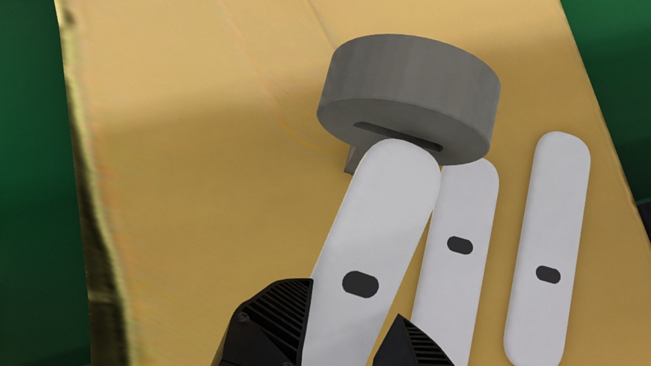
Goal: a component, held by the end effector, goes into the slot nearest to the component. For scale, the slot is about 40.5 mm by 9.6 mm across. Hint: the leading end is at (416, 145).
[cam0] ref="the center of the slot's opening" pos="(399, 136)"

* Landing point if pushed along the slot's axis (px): (420, 127)
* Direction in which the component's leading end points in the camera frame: [0.39, -0.92, -0.03]
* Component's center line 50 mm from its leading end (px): (366, 261)
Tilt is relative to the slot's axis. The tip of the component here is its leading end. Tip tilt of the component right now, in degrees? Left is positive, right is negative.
-10.2°
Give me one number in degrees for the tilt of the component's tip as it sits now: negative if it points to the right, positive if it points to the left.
-10.2°
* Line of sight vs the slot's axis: 70.7°
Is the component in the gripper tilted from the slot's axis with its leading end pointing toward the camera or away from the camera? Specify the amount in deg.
Toward, 12.3°
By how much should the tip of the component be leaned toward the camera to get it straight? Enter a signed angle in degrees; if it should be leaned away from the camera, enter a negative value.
-12.3°
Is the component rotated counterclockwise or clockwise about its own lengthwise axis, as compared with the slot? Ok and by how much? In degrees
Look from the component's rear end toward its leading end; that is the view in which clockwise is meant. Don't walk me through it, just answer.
Clockwise, 19.3°
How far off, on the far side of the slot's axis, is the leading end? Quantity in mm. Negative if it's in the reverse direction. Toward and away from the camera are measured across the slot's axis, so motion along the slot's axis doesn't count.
-15.5
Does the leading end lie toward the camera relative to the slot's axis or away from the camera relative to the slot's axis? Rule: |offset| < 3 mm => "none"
Toward
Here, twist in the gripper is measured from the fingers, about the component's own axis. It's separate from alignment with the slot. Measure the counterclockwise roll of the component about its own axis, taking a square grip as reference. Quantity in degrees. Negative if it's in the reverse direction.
-17.0
